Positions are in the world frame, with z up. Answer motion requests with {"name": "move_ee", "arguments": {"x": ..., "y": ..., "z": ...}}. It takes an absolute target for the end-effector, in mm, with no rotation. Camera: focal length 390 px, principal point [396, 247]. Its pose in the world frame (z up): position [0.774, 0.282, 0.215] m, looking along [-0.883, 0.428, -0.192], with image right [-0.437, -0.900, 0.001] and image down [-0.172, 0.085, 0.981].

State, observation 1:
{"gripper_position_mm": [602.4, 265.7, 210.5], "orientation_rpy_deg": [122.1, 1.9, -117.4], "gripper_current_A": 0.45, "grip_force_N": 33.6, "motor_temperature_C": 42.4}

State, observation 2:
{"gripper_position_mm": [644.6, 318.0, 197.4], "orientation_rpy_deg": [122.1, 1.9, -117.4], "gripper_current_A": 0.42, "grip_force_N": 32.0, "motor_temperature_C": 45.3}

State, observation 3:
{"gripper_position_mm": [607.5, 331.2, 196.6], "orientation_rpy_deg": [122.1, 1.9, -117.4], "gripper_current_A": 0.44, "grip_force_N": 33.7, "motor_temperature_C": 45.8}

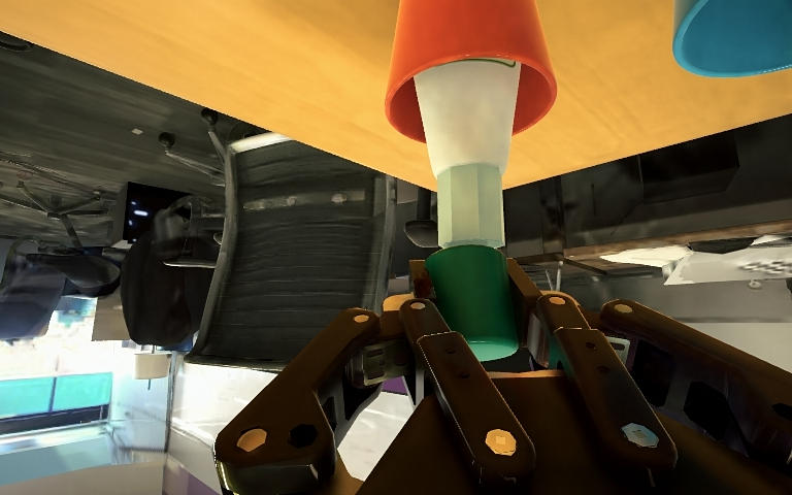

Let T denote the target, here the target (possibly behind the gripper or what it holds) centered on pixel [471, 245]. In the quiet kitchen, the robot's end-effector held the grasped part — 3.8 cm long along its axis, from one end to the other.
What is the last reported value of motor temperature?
45.8 C
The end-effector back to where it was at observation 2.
{"name": "move_ee", "arguments": {"x": 644.6, "y": 318.0, "z": 197.4}}
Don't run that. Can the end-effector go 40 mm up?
{"name": "move_ee", "arguments": {"x": 607.5, "y": 331.2, "z": 236.6}}
